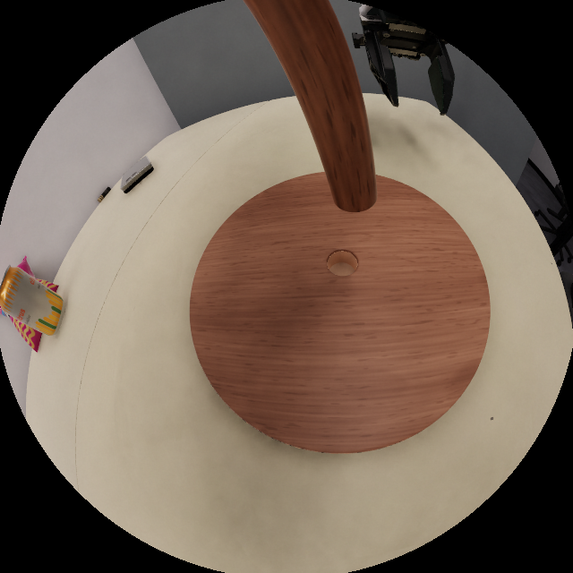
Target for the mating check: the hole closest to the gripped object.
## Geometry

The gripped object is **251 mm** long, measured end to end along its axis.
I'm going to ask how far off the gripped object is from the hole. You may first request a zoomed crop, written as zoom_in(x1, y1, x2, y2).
zoom_in(260, 70, 490, 300)
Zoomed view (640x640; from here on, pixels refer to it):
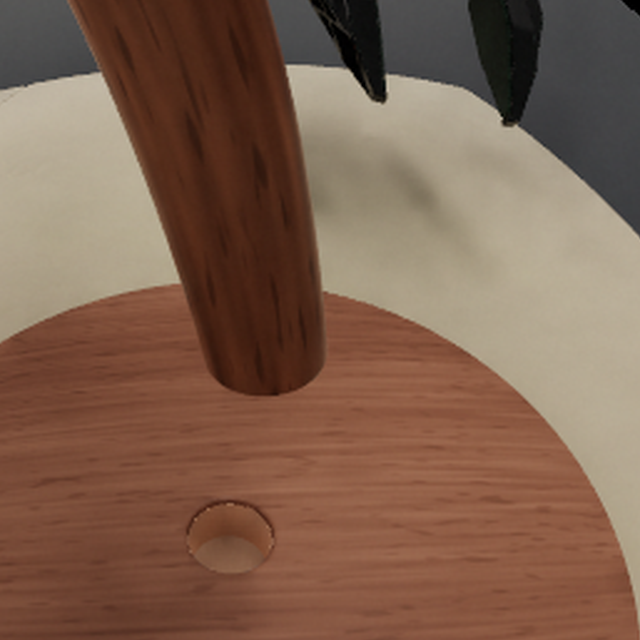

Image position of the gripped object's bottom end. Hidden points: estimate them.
(266, 356)

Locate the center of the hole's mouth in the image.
(230, 534)

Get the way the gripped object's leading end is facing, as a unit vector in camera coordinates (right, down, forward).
[0.37, 0.40, 0.84]

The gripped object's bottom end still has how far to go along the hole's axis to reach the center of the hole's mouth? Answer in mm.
35 mm

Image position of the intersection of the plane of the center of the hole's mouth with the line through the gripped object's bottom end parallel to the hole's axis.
(253, 550)

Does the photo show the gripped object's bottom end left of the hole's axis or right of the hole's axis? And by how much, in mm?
4 mm right

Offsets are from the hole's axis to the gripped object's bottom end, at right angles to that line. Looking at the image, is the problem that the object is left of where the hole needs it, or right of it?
It's right of it.

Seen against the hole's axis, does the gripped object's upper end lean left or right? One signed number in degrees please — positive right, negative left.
-8

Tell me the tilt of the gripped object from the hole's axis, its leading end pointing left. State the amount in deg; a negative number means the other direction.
-8

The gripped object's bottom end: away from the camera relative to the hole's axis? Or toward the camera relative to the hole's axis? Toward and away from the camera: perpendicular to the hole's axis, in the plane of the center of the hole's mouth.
toward
